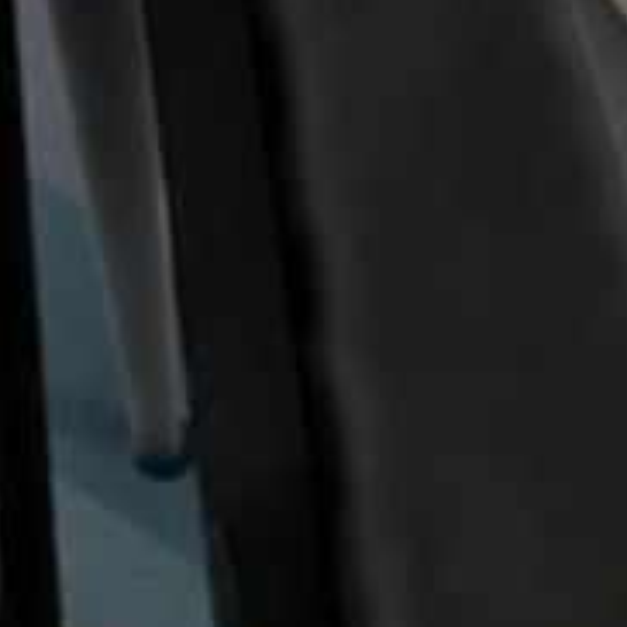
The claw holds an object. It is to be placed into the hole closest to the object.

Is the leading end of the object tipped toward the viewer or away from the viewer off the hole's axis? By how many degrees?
Away, 13.4°
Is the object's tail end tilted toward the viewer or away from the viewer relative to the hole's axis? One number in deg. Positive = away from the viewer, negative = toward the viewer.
-13.4
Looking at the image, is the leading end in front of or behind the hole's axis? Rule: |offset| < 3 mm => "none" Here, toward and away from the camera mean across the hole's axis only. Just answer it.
none
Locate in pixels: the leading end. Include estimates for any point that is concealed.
(158, 441)
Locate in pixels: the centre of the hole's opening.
(164, 447)
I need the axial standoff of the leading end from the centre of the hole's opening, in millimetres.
1.6 mm
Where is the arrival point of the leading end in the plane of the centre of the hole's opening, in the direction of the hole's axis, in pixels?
(159, 448)
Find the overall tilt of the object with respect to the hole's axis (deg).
13.4°
